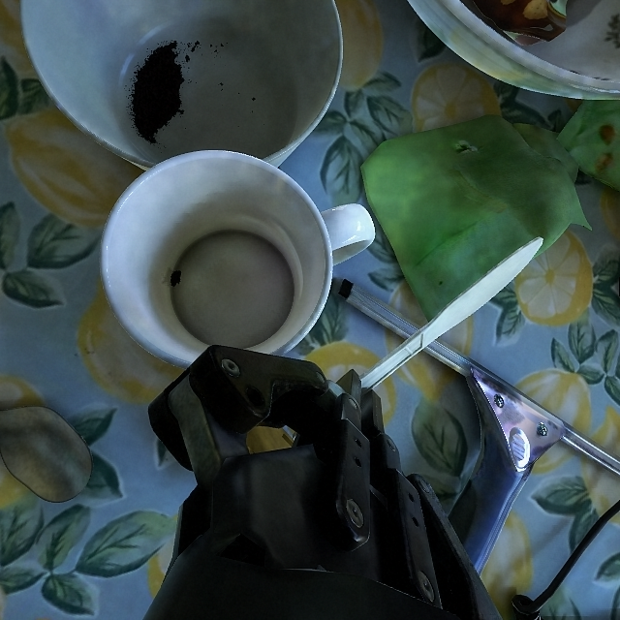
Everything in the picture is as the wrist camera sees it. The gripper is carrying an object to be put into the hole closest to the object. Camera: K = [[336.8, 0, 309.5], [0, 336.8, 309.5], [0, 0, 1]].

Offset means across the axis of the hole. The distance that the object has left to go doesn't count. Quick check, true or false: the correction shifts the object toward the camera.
True
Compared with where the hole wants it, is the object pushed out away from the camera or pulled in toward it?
Pushed out
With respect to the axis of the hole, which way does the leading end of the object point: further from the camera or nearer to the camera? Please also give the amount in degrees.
0°
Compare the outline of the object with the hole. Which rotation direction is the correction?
Clockwise
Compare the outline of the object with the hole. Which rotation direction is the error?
Counterclockwise
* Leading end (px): [293, 438]
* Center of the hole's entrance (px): [289, 442]
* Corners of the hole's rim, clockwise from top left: [283, 432], [297, 447], [296, 451], [281, 436]
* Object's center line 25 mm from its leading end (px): [326, 413]
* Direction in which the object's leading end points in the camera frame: [-0.72, 0.64, 0.25]
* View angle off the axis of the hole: 59°
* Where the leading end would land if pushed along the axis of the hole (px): [290, 440]
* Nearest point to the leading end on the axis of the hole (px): [292, 439]
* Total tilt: 0°
